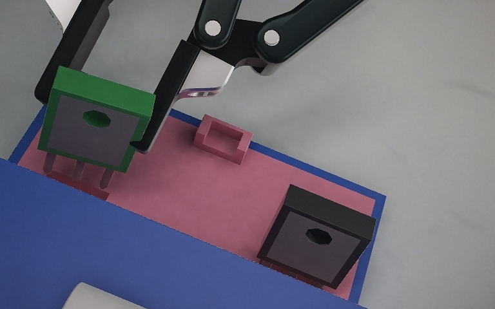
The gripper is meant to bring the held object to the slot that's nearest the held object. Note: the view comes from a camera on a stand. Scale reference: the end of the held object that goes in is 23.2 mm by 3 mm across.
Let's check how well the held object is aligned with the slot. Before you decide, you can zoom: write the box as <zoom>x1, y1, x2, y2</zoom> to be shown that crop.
<zoom>0, 80, 160, 240</zoom>
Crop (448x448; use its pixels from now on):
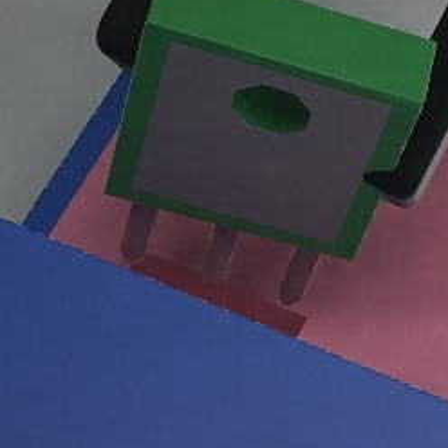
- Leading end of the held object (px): (209, 281)
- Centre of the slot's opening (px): (211, 293)
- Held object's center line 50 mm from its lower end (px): (288, 52)
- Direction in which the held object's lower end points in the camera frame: [-0.36, 0.52, 0.77]
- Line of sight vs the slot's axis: 29.0°
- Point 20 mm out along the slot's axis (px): (212, 212)
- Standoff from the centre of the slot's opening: 2.8 mm
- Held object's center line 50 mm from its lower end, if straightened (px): (213, 52)
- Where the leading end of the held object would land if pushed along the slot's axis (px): (209, 292)
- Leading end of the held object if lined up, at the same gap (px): (211, 282)
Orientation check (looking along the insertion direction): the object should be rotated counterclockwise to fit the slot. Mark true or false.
False
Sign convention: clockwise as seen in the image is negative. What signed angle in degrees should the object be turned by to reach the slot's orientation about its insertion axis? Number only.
-13.3
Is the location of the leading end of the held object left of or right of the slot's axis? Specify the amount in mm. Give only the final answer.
Left, 0.3 mm
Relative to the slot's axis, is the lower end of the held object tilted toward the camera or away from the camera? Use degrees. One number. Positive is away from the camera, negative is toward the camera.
-0.9
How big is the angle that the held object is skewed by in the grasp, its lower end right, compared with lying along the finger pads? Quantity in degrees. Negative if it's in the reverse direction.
-1.1
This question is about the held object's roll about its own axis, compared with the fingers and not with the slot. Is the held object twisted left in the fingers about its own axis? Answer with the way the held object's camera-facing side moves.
No
